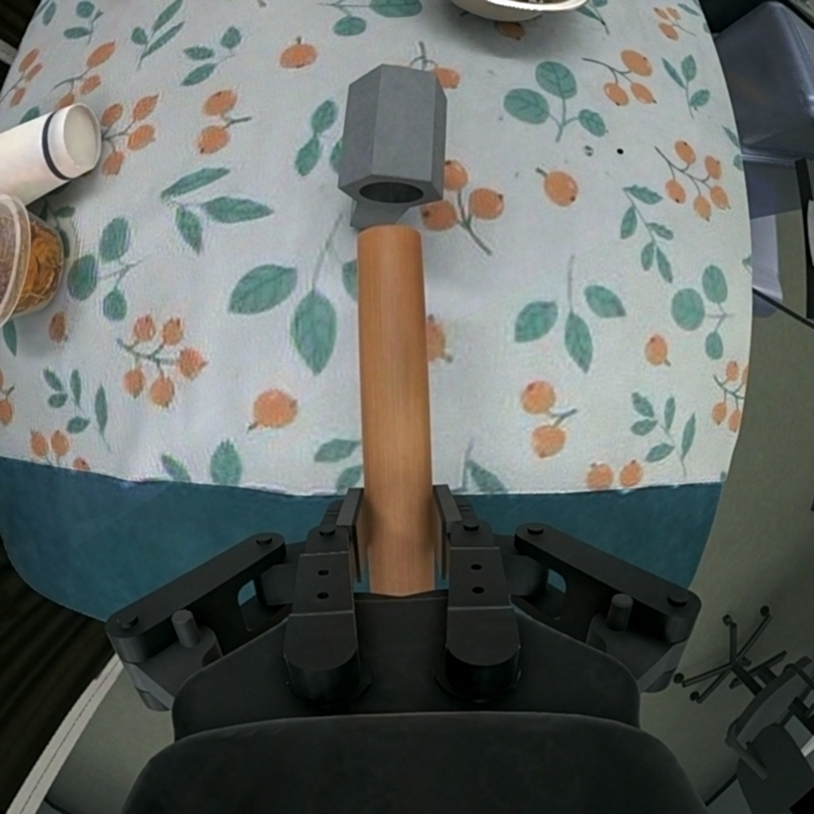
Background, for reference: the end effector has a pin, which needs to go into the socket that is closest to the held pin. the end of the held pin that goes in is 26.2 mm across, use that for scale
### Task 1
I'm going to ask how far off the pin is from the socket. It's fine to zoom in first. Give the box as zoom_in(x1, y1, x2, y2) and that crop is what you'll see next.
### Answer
zoom_in(160, 60, 590, 490)
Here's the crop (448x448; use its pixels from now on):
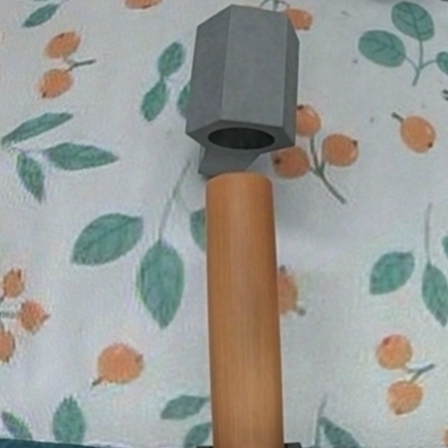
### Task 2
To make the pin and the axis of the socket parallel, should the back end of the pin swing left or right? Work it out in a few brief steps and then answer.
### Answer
Leading end at (239, 183)
50 mm back along its center line: (243, 315)
If it were straight, that would be at (231, 315)
The difference has a component of 11.3 px right
At about 2.73 px/mm, that's 11.3 / 2.73 = 4.1 mm
Its back end leans asin(4.1 / 50) = 5° that way, so its leading end points left
Answer: Left
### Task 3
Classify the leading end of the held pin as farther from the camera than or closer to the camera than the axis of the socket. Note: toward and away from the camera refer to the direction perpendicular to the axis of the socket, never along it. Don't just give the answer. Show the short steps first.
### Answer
Leading end at (239, 183), socket at (241, 139)
Gap along the axis ≈ 22.3 mm
Pushed straight in, it lands at (242, 129)
Its miss has a component of 9.7 px closer to the camera
Scale that way ≈ 0.83 px/mm
Offset = 9.7 / 0.83 = 11.7 mm
Answer: Closer
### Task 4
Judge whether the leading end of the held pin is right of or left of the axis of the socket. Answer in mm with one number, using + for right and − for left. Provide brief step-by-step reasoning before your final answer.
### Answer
Leading end at (239, 183), socket at (241, 139)
Gap along the axis ≈ 22.3 mm
Pushed straight in, it lands at (242, 129)
Its miss has a component of 0.6 px right
Scale that way ≈ 2.54 px/mm
Offset = 0.6 / 2.54 = 0.2 mm
Answer: 0.2
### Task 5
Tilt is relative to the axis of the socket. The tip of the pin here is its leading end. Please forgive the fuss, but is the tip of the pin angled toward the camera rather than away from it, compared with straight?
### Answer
No
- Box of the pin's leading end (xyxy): [205, 170, 272, 195]
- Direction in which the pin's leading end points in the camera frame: [-0.04, -1.00, -0.05]
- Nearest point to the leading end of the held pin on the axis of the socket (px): (237, 190)
